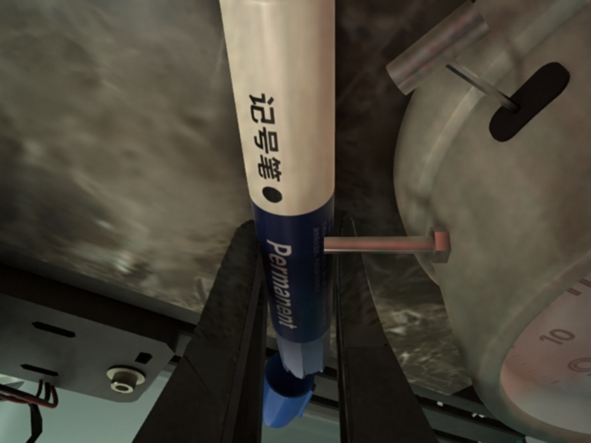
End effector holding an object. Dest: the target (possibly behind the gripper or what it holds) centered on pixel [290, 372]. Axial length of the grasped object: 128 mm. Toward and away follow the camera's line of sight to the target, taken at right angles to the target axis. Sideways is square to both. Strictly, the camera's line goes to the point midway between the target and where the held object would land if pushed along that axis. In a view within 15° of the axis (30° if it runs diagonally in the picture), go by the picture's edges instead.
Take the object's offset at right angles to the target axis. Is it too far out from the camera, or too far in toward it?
Too far in toward the camera, 2.1 mm.
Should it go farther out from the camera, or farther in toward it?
Farther out from the camera, 2.1 mm.
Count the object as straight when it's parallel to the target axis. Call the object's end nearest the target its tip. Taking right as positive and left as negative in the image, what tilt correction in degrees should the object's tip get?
-12°
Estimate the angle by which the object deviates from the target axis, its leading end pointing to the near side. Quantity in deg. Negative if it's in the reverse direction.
-8
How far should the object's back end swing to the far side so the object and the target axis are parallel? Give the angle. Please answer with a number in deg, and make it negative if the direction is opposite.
8
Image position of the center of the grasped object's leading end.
[304, 355]
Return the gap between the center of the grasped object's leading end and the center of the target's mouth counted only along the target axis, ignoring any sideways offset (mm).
20.1
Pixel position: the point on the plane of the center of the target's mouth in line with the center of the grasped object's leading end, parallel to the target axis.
[294, 380]
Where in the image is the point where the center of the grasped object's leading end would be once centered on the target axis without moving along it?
[300, 347]
